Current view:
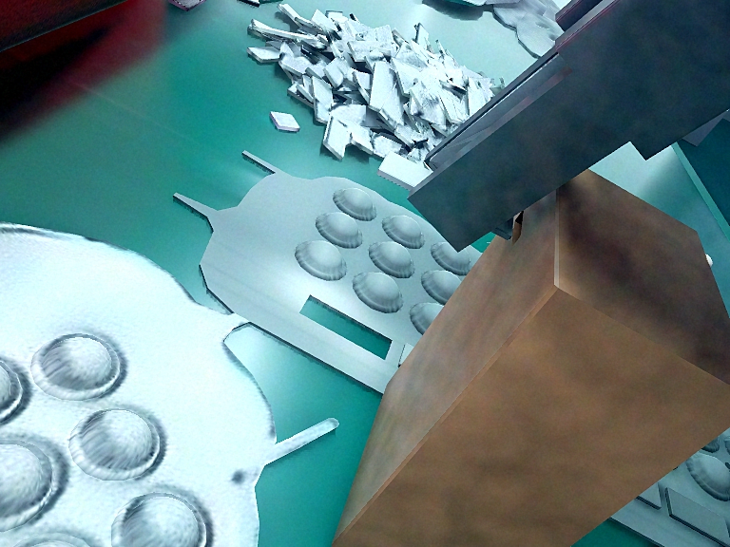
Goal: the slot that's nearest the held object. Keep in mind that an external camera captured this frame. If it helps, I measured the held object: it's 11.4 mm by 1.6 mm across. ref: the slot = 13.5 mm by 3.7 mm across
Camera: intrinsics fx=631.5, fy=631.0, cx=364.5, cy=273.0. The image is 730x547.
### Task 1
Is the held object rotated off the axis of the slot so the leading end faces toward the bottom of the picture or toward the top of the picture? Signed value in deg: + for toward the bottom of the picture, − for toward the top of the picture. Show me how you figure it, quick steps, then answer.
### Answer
Leading end at [511, 226]
30 mm back along its center line: [391, 165]
If it were straight, that would be at [394, 159]
The difference has a component of 6.7 px toward the bottom of the picture
At about 4.6 px/mm, that's 6.7 / 4.6 = 1.5 mm
Its back end leans asin(1.5 / 30) = 3° that way, so its leading end points toward the top of the picture
So: -3

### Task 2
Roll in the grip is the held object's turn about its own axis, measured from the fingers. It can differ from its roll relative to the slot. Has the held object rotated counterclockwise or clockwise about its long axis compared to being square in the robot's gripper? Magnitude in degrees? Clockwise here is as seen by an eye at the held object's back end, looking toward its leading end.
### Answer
1° counterclockwise
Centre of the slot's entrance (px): [517, 227]
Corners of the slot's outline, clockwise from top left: [523, 208], [520, 235], [511, 248], [514, 220]
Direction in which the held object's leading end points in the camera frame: [0.89, 0.45, 0.02]
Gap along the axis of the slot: 1.3 mm
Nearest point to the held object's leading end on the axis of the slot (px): [512, 224]
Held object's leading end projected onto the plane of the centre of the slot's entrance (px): [517, 229]
